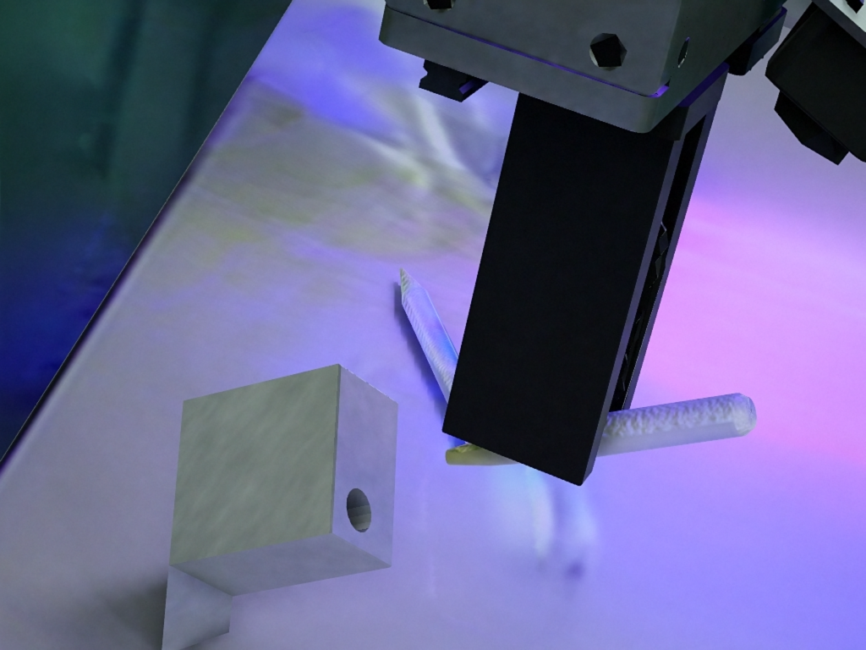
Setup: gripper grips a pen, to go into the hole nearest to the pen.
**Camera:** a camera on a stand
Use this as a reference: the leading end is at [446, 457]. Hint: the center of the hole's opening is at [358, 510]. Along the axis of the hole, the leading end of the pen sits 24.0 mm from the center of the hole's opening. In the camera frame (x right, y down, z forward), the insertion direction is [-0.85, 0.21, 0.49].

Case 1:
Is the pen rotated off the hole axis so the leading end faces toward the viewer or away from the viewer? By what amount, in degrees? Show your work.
If it were straight, the pen would be seen about 60° from end-on
It's seen about 63° from end-on
Its rear end leans 63 - 60 = 3° away from the viewer, so its leading end points toward the viewer
So: 3 degrees toward
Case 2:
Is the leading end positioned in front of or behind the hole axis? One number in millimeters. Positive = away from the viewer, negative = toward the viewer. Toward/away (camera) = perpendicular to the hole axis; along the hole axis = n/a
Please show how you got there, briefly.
Leading end at [446, 457], hole at [358, 510]
Gap along the axis ≈ 24.0 mm
Pushed straight in, it lands at [345, 479]
Its miss has a component of 7.2 px toward the viewer
Scale that way ≈ 2.64 px/mm
Offset = 7.2 / 2.64 = 2.7 mm
So: -2.7
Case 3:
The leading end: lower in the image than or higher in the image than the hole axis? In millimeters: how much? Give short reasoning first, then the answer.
Leading end at [446, 457], hole at [358, 510]
Gap along the axis ≈ 24.0 mm
Pushed straight in, it lands at [345, 479]
Its miss has a component of 33.3 px toward the top of the picture
Scale that way ≈ 4.97 px/mm
Offset = 33.3 / 4.97 = 6.7 mm
So: 6.7 mm higher
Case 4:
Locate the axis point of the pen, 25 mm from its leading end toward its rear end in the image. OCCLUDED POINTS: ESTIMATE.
[561, 441]
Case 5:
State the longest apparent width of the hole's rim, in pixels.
45
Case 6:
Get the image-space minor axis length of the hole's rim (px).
24
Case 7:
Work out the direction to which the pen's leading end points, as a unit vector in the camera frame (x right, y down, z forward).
[-0.88, 0.15, 0.46]
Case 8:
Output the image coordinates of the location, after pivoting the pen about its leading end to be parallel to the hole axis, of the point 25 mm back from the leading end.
[558, 434]
